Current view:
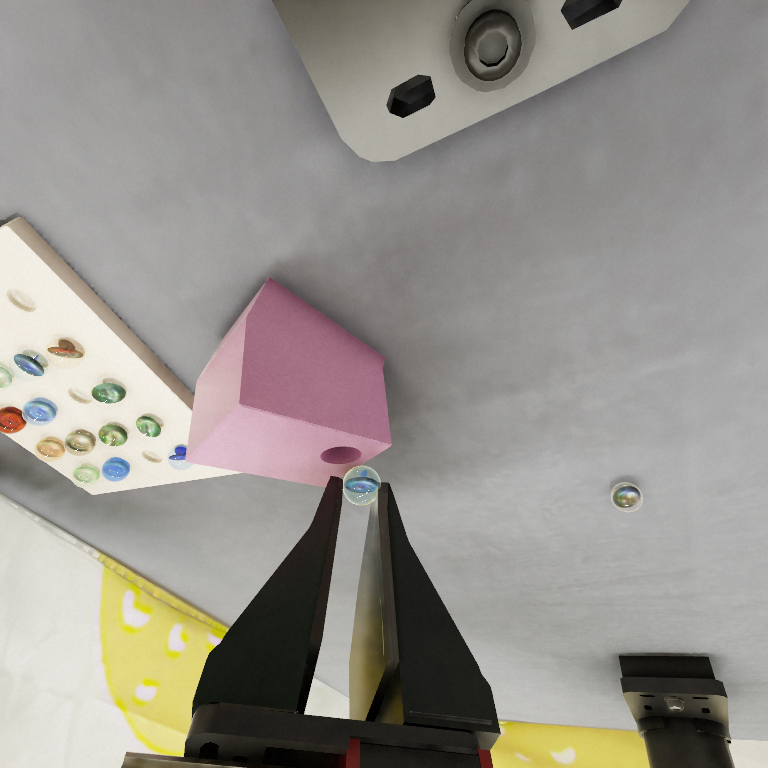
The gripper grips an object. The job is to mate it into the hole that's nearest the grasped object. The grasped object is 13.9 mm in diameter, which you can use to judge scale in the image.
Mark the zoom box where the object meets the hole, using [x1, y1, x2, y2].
[300, 400, 430, 530]
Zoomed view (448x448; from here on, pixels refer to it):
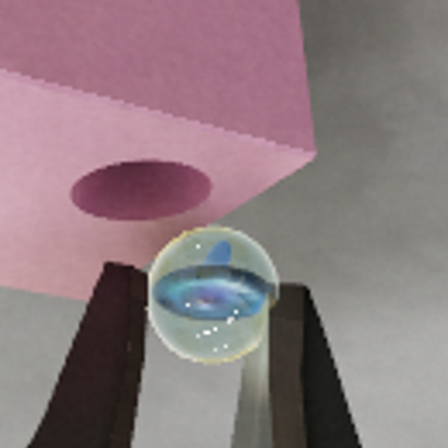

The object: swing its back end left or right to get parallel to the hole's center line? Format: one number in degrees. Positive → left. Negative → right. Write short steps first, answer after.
Leading end at (214, 235)
10 mm back along its center line: (212, 321)
If it were straight, that would be at (221, 324)
The difference has a component of 9.1 px left
At about 9.69 px/mm, that's 9.1 / 9.69 = 0.9 mm
Its back end leans asin(0.9 / 10) = 5° that way, so its leading end points right
=> -5

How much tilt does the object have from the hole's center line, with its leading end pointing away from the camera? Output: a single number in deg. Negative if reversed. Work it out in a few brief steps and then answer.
If it were straight, the object would be seen about 67° from end-on
It's seen about 61° from end-on
Its back end leans 67 - 61 = 6° closer to the camera, so its leading end points farther from the camera
=> +6

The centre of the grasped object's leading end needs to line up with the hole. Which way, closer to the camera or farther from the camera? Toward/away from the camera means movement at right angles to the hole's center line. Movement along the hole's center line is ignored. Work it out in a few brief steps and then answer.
Leading end at (214, 235), hole at (141, 191)
Gap along the axis ≈ 1.5 mm
Pushed straight in, it lands at (213, 221)
Its miss has a component of 35.7 px farther from the camera
Scale that way ≈ 3.96 px/mm
Offset = 35.7 / 3.96 = 9.0 mm
=> closer
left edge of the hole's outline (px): (70, 197)
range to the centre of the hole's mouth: 16.7 cm
